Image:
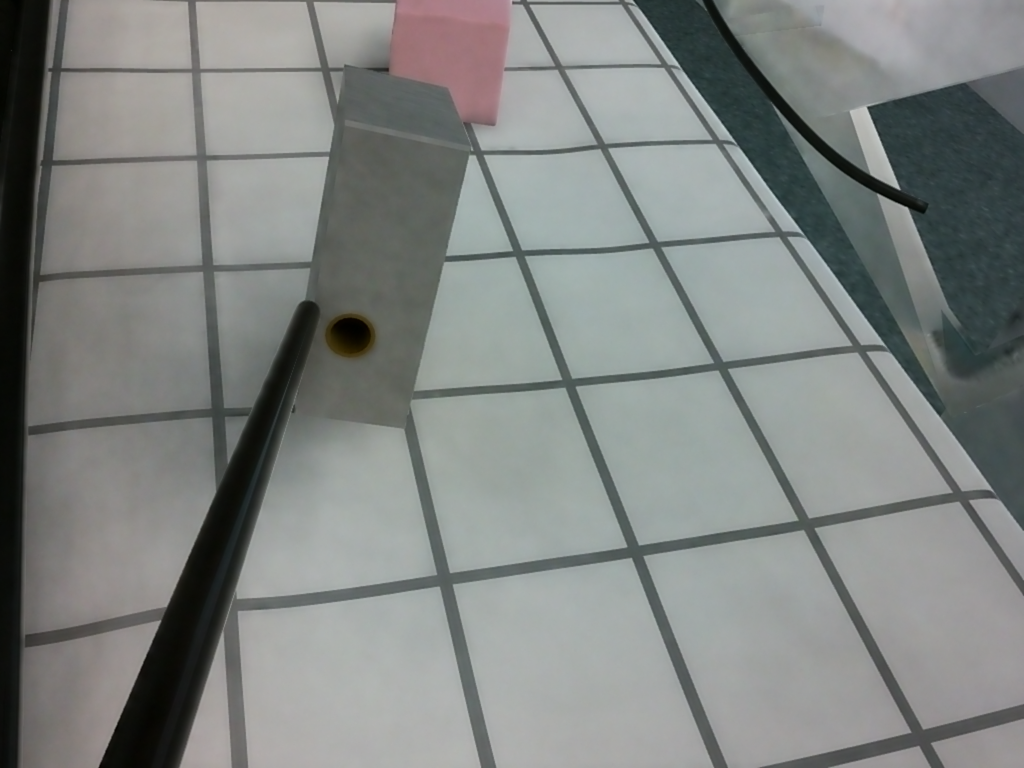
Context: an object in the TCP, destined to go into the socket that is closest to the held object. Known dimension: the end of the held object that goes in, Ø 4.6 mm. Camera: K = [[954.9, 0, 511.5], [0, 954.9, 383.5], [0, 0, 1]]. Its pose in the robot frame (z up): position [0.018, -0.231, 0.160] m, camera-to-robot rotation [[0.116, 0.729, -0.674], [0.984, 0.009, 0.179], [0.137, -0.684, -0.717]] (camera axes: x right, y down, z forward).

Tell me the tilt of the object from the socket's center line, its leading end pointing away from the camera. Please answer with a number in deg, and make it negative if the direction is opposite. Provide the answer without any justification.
+1
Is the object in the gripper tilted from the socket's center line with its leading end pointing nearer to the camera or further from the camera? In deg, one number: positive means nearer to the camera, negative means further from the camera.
-1
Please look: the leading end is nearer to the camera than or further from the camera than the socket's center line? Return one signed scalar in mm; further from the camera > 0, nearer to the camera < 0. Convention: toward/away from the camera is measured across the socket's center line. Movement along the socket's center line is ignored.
-7.4
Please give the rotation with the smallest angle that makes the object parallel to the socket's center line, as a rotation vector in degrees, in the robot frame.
[-2, 1, 7]
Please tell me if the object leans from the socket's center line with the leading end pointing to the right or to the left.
right
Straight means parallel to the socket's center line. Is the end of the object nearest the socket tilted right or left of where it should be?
right
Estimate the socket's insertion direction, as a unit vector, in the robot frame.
[-0.96, 0.00, -0.29]
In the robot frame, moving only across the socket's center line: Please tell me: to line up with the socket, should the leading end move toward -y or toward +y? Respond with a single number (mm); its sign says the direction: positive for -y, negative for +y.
-6.7
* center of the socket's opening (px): [350, 335]
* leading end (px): [309, 309]
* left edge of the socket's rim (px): [329, 335]
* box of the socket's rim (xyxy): [329, 317, 371, 353]
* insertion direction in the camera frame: [-0.15, -0.50, 0.85]
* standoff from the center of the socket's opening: 5.8 mm
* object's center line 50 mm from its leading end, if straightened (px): [295, 496]
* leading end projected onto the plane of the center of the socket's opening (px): [310, 294]
